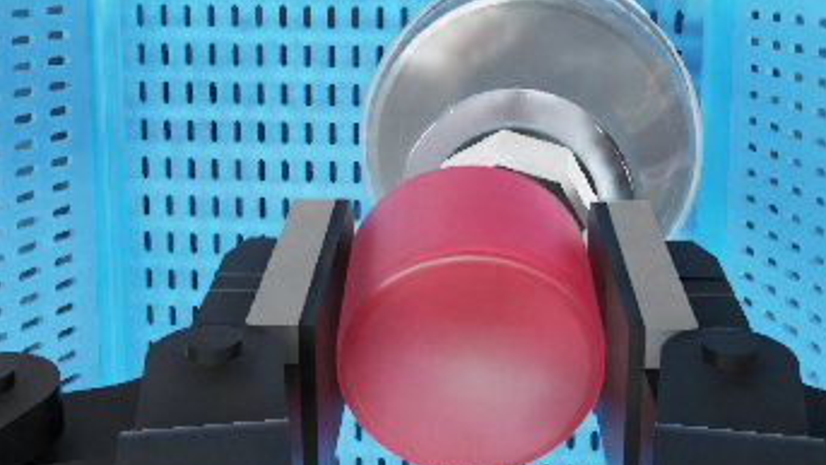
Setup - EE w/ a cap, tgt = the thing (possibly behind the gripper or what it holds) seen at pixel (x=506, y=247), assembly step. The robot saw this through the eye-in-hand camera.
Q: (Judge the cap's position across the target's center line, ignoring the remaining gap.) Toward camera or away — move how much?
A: 3.3 mm toward the camera.
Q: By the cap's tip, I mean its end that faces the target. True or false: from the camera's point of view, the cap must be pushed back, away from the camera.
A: False
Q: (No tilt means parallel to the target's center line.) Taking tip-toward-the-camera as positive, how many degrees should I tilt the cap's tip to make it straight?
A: -12.1 degrees
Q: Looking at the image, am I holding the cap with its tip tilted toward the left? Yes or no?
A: Yes
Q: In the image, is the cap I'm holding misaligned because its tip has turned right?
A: No
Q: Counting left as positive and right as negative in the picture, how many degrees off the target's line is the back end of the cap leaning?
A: -8.8°
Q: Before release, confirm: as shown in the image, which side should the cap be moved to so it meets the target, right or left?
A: Right
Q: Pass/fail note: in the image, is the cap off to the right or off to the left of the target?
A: Off to the left
